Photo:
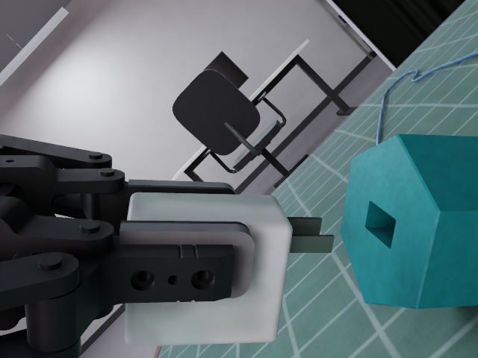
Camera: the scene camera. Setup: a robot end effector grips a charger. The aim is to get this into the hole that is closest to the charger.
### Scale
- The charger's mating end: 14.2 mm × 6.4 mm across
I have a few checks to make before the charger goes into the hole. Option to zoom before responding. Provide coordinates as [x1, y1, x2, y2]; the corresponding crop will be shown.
[180, 78, 460, 358]
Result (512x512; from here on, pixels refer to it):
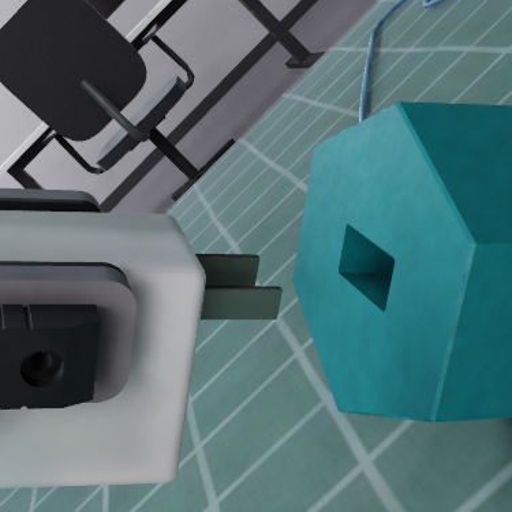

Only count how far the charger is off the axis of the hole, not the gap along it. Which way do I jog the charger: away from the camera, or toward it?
away

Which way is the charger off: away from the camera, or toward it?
toward

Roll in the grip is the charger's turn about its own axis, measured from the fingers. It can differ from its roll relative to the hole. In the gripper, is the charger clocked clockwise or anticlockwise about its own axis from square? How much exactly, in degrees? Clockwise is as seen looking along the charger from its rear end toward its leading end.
1° clockwise

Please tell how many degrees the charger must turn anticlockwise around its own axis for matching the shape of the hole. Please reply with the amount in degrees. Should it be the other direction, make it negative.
3

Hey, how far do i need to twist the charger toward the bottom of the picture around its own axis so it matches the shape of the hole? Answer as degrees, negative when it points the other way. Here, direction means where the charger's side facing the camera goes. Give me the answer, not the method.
-3

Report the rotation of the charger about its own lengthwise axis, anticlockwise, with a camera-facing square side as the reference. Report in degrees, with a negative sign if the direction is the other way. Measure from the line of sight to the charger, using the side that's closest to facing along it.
-28

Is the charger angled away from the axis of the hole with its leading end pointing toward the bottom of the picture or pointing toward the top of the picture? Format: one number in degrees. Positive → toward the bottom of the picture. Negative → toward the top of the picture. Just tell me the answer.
2

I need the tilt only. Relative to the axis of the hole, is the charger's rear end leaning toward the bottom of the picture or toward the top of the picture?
Up

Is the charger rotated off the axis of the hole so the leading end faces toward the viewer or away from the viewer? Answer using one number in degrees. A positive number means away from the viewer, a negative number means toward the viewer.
-4

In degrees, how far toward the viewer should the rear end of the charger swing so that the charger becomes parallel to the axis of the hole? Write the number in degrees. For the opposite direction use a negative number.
4
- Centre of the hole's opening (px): [364, 266]
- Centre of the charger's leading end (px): [267, 286]
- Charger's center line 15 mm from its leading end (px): [189, 285]
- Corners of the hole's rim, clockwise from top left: [346, 222], [395, 259], [384, 313], [337, 272]
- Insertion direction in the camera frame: [0.97, 0.01, 0.24]
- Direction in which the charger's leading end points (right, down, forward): [0.98, 0.03, 0.17]
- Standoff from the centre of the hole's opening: 24 mm
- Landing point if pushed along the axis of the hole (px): [383, 283]
